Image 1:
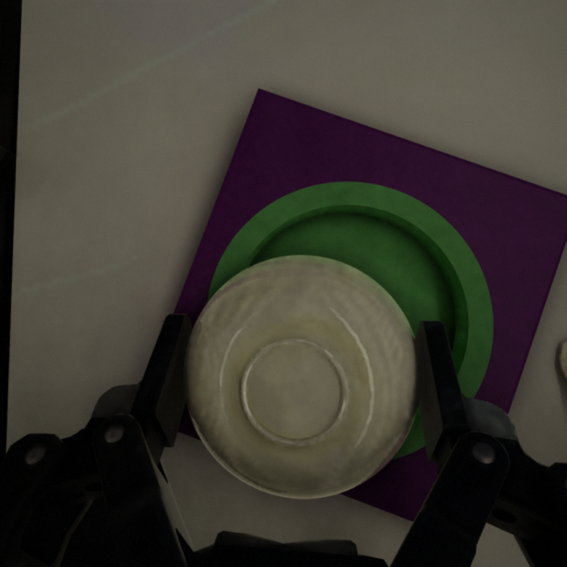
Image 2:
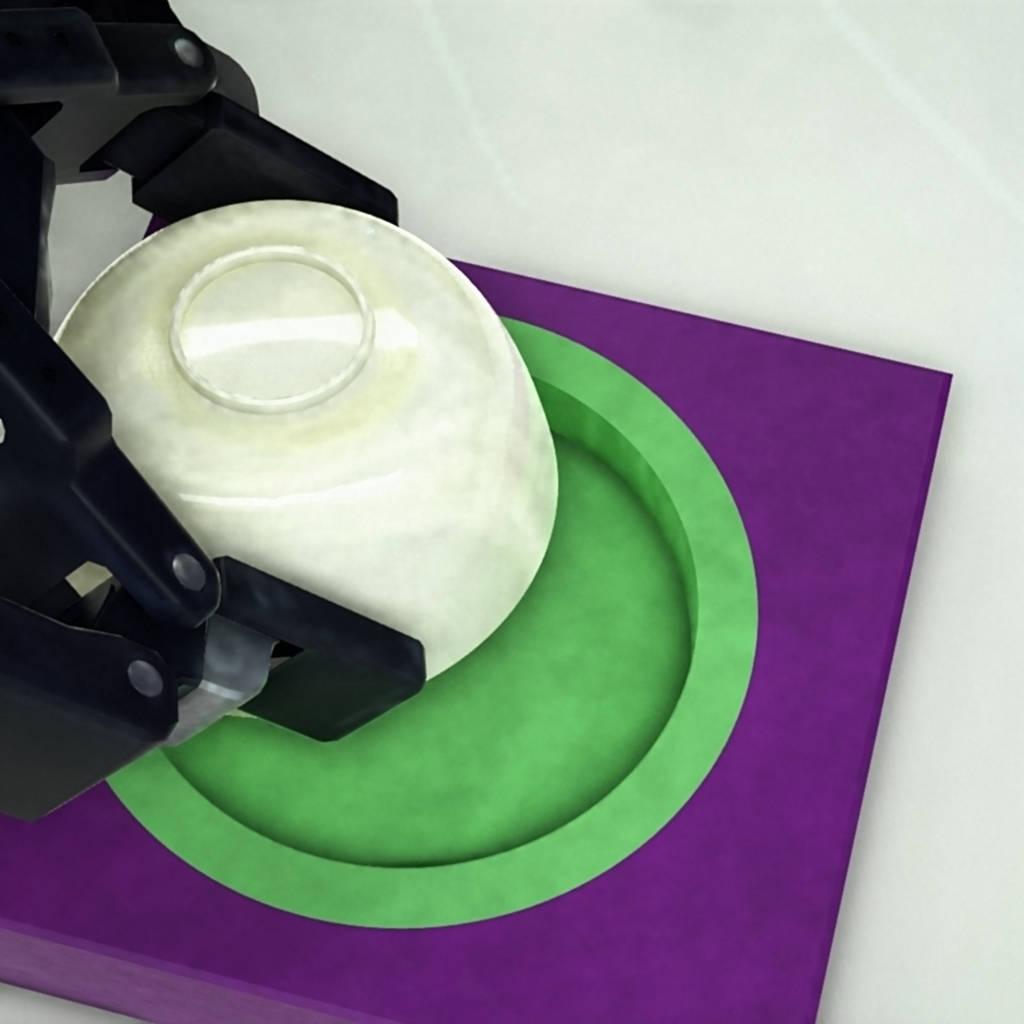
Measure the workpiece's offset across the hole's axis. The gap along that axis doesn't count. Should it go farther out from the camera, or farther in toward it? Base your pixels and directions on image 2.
Farther in toward the camera, 17.3 mm.
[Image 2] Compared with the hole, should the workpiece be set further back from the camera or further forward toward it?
Further forward
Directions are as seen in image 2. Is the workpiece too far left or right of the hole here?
left
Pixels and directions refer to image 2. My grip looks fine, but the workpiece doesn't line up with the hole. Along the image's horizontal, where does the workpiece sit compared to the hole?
To the left of it.
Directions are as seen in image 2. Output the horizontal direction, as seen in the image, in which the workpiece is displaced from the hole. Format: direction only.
left
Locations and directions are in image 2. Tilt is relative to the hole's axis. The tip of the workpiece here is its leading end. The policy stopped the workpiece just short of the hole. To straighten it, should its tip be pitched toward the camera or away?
Its tip should be pitched away from the camera.
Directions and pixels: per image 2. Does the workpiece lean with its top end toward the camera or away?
away
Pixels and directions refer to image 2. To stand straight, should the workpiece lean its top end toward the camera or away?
toward
